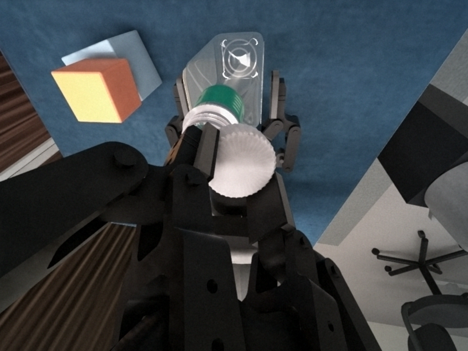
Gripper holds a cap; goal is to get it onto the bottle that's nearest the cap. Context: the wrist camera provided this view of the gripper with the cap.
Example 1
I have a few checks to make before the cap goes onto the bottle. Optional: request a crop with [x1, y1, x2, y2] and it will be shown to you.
[130, 50, 330, 250]
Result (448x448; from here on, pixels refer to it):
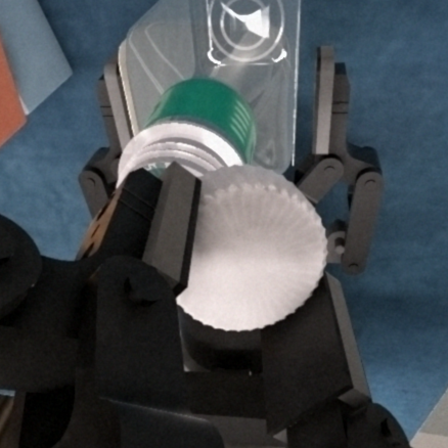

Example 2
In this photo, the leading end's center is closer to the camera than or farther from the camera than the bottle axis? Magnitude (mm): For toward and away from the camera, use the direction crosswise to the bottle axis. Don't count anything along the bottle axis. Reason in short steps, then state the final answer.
Leading end at (237,239), bottle at (172,214)
Gap along the axis ≈ 9.4 mm
Pushed straight on, it lands at (241,216)
Its miss has a component of 17.7 px closer to the camera
Scale that way ≈ 3.16 px/mm
Offset = 17.7 / 3.16 = 5.6 mm
Answer: Closer, 5.6 mm

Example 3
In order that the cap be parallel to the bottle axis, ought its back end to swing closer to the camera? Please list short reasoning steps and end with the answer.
Leading end at (237,239)
10 mm back along its center line: (245,256)
If it were straight, that would be at (232,265)
The difference has a component of 10.0 px closer to the camera
At about 3.44 px/mm, that's 10.0 / 3.44 = 2.9 mm
Its back end leans asin(2.9 / 10) = 17° that way, so its leading end points farther from the camera
Answer: No

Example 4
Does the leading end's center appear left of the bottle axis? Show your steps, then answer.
Leading end at (237,239), bottle at (172,214)
Gap along the axis ≈ 9.4 mm
Pushed straight on, it lands at (241,216)
Its miss has a component of 67.0 px right
Scale that way ≈ 3.88 px/mm
Offset = 67.0 / 3.88 = 17.3 mm
Answer: No

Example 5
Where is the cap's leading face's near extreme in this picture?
(256,164)

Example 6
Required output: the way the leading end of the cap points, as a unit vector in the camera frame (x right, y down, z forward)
[-0.16, -0.48, 0.86]

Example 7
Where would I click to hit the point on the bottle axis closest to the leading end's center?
(164,236)
